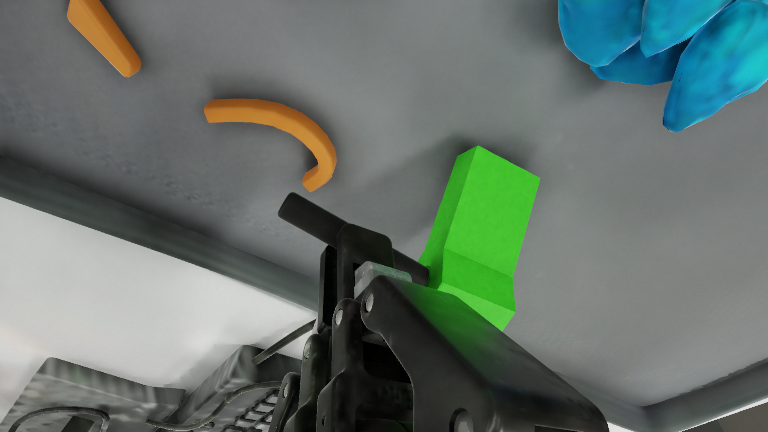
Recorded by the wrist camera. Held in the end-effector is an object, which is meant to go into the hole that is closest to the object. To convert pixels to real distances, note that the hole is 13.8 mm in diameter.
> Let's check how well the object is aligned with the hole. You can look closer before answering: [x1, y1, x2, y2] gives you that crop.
[370, 240, 470, 340]
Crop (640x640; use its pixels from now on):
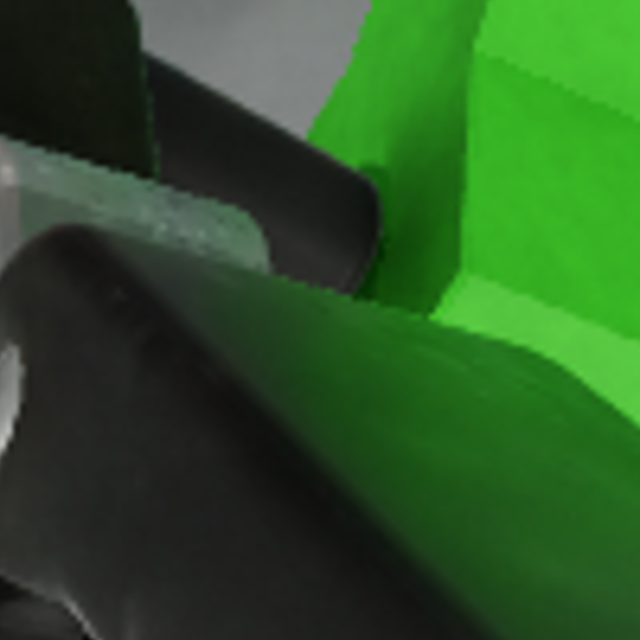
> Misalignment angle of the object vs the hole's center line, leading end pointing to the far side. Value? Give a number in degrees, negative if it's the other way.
-2.4
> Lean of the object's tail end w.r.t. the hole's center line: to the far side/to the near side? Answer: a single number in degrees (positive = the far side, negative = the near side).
+2.4
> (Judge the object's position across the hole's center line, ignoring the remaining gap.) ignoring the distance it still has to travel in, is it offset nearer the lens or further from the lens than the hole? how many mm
nearer the lens, 6.5 mm
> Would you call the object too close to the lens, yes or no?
Yes
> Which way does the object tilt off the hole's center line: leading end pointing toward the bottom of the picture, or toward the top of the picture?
down
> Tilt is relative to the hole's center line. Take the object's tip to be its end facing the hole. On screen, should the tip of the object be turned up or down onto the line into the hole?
up
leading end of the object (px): (344, 263)
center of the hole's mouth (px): (340, 255)
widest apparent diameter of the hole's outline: 201 px
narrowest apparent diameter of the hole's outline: 79 px
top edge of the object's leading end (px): (384, 186)
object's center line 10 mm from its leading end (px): (220, 194)
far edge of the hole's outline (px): (305, 240)
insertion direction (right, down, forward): [0.89, 0.39, 0.25]
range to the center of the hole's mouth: 18.1 cm
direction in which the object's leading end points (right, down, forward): [0.85, 0.49, 0.20]
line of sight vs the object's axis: 69.1°
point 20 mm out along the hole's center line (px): (89, 152)
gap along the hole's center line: 2.3 mm
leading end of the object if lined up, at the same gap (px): (312, 243)
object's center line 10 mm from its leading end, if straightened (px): (215, 211)
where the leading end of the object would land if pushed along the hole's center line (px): (373, 275)
